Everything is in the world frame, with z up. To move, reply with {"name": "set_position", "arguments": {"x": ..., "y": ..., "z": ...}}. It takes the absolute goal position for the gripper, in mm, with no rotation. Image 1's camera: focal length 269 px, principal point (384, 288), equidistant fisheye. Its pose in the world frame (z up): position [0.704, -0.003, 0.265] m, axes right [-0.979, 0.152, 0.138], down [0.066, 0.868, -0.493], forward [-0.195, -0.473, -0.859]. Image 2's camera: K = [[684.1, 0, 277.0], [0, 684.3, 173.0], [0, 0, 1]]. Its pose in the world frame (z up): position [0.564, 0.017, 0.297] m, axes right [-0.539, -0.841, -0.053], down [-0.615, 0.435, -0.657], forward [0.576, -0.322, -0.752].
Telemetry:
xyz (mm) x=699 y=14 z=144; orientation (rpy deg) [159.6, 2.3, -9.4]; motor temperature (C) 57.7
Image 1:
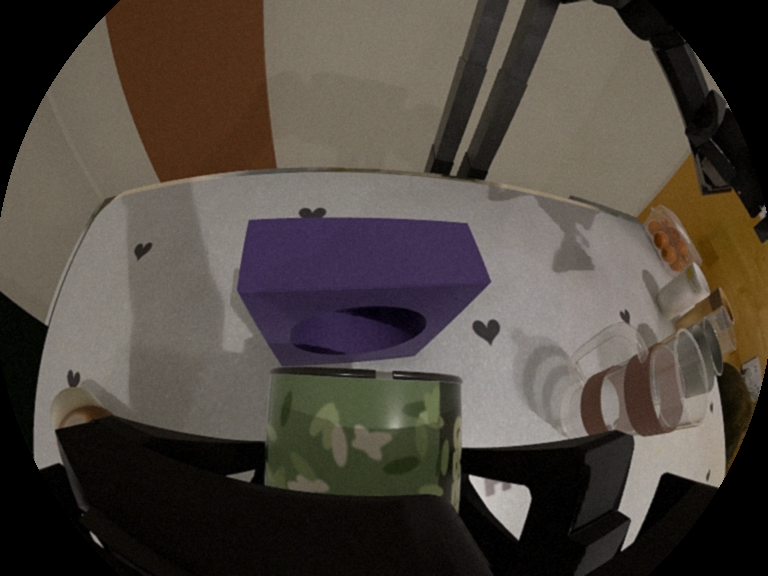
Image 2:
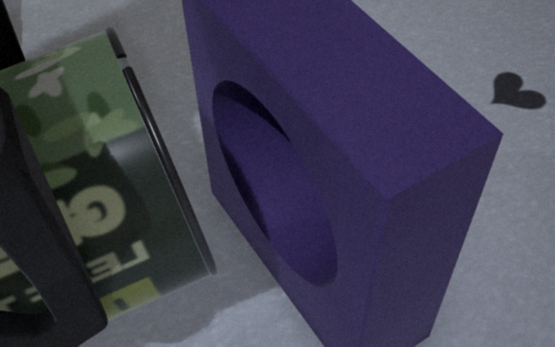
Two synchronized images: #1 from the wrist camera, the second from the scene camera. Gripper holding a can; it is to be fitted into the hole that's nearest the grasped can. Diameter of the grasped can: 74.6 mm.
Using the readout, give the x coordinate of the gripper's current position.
699 mm
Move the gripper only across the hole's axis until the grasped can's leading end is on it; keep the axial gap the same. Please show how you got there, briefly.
Now at x=699 y=14 z=144
Move by x=-2 y=0 z=-33
x: 699 - 2 = 697
y: 14 + 0 = 14
z: 144 - 33 = 111
=> {"name": "set_position", "arguments": {"x": 697, "y": 14, "z": 111}}
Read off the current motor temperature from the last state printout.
57.7 C
